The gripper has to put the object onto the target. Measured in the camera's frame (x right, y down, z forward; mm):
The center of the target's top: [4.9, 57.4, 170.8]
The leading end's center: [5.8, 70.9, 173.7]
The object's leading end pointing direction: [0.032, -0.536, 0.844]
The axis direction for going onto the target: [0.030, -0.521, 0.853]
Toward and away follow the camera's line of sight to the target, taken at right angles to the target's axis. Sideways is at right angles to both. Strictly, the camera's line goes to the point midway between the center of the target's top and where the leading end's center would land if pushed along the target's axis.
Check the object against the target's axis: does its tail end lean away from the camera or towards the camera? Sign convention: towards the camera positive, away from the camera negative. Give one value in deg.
-1

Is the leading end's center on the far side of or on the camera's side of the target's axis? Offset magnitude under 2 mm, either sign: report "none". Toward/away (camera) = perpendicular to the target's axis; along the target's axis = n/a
far side

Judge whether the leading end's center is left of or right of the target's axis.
right
